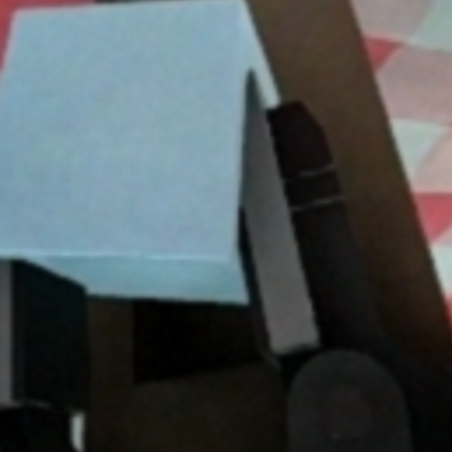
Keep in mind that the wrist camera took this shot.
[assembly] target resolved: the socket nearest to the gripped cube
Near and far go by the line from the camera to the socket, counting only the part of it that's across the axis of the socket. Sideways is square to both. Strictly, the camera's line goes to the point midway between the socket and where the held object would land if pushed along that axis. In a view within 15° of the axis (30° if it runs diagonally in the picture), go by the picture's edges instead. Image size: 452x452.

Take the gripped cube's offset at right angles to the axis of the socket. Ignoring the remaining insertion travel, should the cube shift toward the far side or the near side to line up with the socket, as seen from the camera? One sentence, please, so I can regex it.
It should shift toward the near side.

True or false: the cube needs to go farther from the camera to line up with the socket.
False

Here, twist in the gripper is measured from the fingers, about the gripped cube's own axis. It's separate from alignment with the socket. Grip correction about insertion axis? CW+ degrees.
-14°

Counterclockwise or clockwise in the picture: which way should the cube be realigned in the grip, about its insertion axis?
counterclockwise

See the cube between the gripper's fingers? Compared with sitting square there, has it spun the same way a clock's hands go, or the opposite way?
It has spun the same way as a clock's hands, by 14°.

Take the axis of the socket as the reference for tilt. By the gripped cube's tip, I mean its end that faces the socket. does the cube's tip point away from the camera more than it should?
yes

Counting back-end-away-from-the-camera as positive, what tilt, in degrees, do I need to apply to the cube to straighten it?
14 degrees

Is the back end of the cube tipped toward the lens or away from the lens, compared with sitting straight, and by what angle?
Toward the lens, 14°

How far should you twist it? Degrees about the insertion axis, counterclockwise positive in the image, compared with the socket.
+13

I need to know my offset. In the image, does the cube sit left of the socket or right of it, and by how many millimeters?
Left of it, 1.9 mm

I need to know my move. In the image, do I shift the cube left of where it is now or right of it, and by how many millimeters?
Right of it, 1.9 mm
